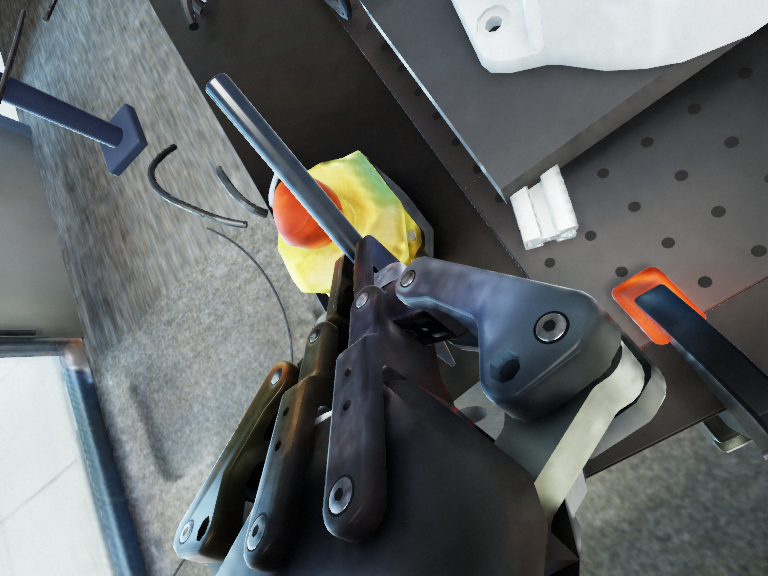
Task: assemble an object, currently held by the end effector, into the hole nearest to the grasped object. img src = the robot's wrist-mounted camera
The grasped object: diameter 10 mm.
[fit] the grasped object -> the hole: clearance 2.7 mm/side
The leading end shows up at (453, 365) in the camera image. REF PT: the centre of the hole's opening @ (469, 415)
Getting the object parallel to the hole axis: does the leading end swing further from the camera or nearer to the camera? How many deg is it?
7° nearer
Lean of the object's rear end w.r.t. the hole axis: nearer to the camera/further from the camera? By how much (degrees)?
7° nearer
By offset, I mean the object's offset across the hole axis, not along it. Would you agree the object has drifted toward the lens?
No
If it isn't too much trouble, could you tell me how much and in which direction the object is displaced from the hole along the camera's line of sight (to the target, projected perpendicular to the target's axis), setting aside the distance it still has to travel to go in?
5.6 mm away from the camera
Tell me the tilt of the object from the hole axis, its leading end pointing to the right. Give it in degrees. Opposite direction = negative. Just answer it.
23
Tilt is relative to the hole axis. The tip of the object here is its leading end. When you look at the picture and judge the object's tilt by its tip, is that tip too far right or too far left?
The tip is too far right.
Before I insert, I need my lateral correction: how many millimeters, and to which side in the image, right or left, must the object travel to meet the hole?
0.7 mm, right
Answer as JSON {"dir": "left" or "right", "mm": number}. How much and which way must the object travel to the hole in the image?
{"dir": "right", "mm": 0.7}
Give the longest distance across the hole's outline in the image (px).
37
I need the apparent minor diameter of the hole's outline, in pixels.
17
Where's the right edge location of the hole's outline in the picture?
(487, 410)
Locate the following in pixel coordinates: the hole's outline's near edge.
(471, 423)
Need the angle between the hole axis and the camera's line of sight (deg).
64
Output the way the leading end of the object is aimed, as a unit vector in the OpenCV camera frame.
[0.64, 0.75, 0.16]
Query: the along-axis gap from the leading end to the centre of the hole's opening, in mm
20.4
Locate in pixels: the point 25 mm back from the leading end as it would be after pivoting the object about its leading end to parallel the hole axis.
(438, 309)
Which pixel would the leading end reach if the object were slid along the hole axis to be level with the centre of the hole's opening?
(466, 409)
